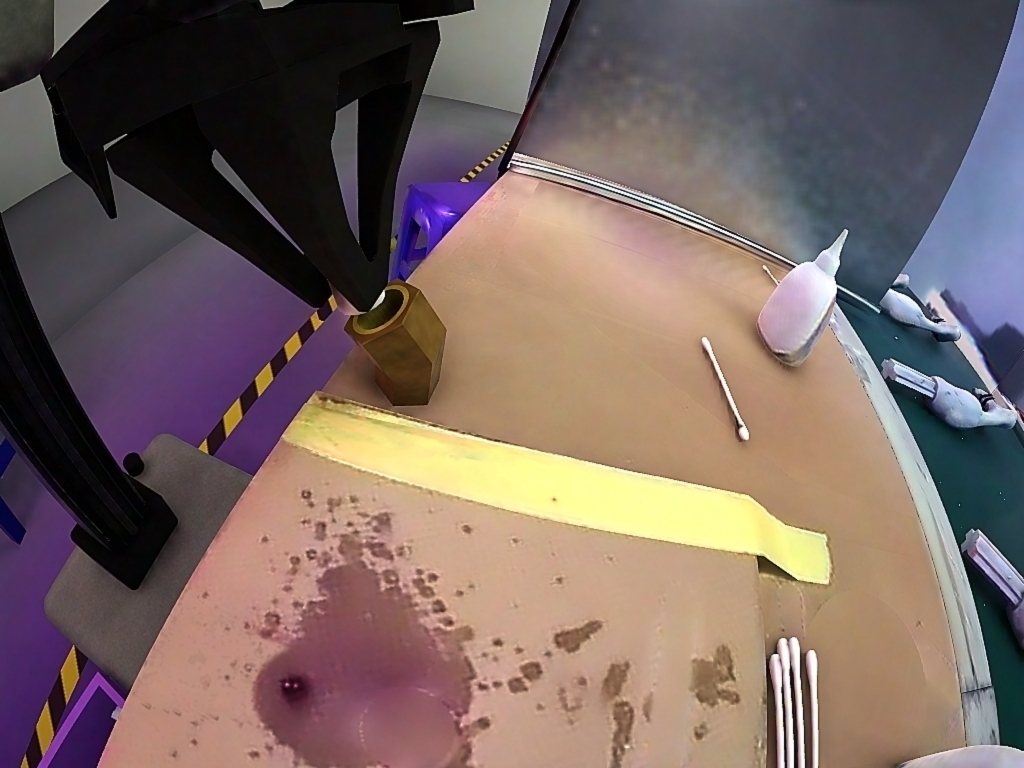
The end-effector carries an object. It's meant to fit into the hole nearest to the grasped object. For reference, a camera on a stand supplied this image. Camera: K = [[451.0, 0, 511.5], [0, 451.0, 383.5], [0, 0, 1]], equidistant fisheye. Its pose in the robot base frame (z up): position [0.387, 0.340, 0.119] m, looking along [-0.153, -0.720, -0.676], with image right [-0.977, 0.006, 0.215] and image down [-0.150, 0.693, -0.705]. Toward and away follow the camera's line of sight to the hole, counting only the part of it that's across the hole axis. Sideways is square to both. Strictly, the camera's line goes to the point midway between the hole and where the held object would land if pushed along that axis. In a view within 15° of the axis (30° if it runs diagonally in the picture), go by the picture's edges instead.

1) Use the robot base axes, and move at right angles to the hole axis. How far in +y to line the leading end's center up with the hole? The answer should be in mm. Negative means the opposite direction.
1.5
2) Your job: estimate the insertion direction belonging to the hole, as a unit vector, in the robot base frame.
[-0.53, -0.15, -0.84]
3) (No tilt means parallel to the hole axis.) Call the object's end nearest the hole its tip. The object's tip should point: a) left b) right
b
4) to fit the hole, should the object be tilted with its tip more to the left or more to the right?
right
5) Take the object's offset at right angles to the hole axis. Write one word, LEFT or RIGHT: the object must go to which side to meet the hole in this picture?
RIGHT
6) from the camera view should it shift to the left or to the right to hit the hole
to the right
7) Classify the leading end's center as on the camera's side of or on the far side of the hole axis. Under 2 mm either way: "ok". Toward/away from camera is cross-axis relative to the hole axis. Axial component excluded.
Far side
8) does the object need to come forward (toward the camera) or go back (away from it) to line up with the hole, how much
forward, 3.8 mm
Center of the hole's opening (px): (380, 308)
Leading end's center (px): (361, 301)
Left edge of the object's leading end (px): (339, 311)
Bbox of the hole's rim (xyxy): [357, 289, 403, 329]
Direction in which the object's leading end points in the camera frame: [0.07, 0.72, 0.70]
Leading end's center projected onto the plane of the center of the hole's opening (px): (368, 310)
